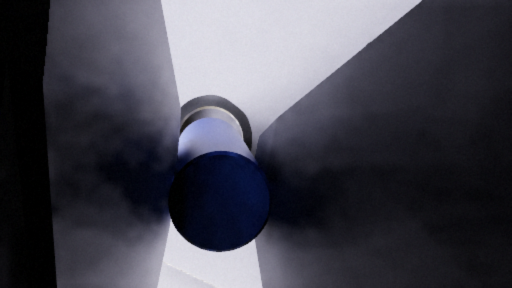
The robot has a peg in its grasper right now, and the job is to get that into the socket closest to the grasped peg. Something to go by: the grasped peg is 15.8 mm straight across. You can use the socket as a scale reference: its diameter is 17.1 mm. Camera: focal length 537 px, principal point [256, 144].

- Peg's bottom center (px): [210, 149]
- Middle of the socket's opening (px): [209, 139]
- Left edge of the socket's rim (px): [175, 139]
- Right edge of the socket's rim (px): [243, 139]
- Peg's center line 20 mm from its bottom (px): [213, 165]
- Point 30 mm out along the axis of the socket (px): [206, 134]
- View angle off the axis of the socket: 2°
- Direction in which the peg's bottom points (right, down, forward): [-0.12, -0.15, 0.98]
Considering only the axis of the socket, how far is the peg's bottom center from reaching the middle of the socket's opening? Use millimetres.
Hard to tell from nearly end-on: about 3 to 17 mm. A side view would settle it.
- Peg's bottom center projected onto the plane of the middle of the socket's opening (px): [211, 150]
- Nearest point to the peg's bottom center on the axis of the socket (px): [208, 138]
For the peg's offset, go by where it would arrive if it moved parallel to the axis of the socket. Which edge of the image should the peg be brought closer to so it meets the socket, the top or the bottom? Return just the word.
top
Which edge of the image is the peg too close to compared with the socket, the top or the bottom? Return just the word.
bottom
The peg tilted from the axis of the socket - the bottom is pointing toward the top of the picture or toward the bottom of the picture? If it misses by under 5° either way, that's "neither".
Up
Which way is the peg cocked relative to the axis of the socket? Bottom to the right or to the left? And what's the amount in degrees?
3° left
